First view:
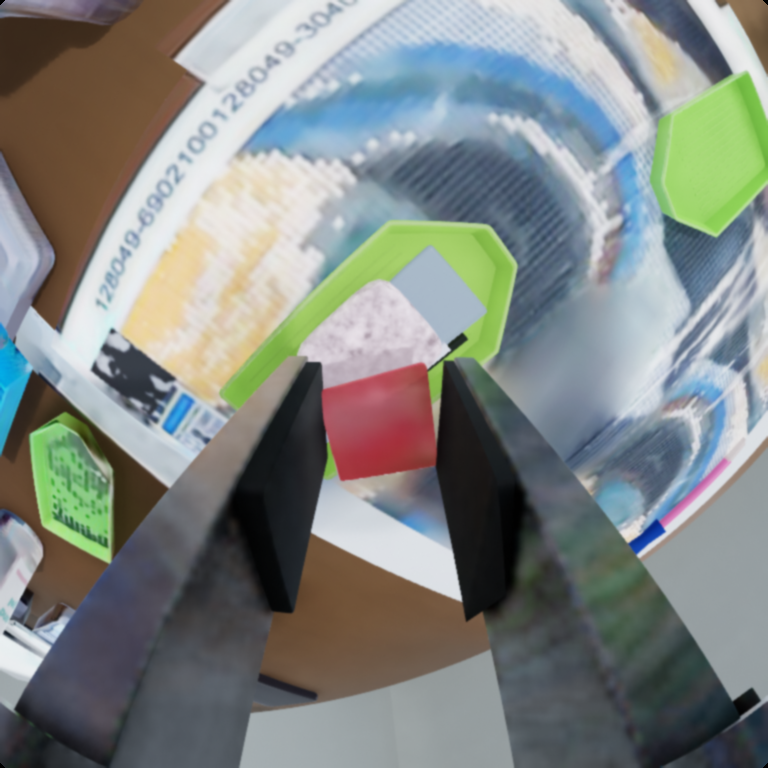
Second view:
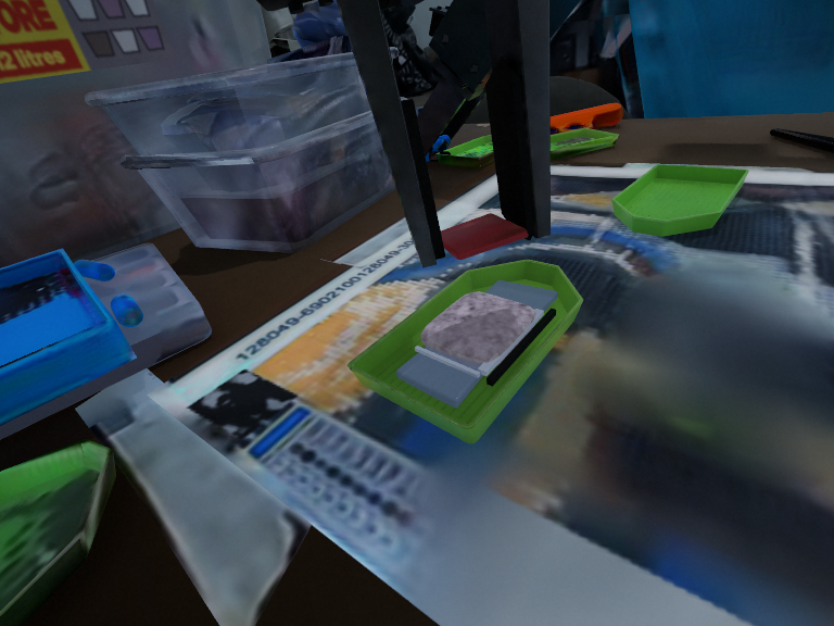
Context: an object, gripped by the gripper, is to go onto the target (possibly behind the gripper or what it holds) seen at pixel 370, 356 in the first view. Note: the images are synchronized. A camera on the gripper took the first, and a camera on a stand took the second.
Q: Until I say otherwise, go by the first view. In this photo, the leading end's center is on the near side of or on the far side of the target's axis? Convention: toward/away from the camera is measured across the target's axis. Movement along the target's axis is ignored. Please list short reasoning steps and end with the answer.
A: The first view: leading end at (379, 423), target at (370, 356)
The second view: leading end at (477, 237), target at (478, 317)
Let g be the gap along the axis, d the offset away from the first view's camera, and s the offset to the right in the first view
s ≈ 0.0 mm
In the first view it looks 14.1 mm out along the axis: 0.4 g + 0.92 d = 14.1
In the second view it looks 24.1 mm out along the axis: 0.82 g - 0.53 d + 0.2 s = 24.1
Solving: g = 30.7 mm, d = 2.0 mm
Answer: Far side
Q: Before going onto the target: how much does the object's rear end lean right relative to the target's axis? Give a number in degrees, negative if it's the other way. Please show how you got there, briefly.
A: Leading end at (379, 423)
10 mm back along its center line: (379, 449)
If it were straight, that would be at (383, 453)
The difference has a component of 3.6 px left
At about 5.38 px/mm, that's 3.6 / 5.38 = 0.7 mm
Its rear end leans asin(0.7 / 10) = 4° that way, so its leading end points right
Answer: -4
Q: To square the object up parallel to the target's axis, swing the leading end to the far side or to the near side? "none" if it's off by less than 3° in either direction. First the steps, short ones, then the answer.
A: Leading end at (379, 423)
10 mm back along its center line: (379, 449)
If it were straight, that would be at (383, 453)
The difference has a component of 3.7 px to the near side
At about 4.22 px/mm, that's 3.7 / 4.22 = 0.9 mm
Its rear end leans asin(0.9 / 10) = 5° that way, so its leading end points to the far side
Answer: Near side
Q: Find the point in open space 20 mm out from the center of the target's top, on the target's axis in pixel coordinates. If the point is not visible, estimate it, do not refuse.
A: (374, 390)
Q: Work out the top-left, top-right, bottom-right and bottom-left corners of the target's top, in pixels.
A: (293, 360), (381, 281), (445, 354), (361, 421)
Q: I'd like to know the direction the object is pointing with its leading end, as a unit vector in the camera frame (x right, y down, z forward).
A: [-0.01, -0.39, 0.92]
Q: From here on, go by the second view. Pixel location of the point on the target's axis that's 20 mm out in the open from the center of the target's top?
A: (476, 266)
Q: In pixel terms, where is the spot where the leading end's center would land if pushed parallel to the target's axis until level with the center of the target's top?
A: (481, 320)
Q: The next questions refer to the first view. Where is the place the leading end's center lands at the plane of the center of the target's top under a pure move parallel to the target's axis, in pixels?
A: (371, 363)
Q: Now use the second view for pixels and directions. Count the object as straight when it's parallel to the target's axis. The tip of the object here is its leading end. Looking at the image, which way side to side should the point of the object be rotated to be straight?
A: Left
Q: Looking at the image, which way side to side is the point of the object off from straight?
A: Right
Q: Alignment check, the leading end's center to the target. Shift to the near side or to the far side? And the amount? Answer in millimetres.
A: Far side, 2.0 mm
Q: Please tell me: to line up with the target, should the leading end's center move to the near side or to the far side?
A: Far side
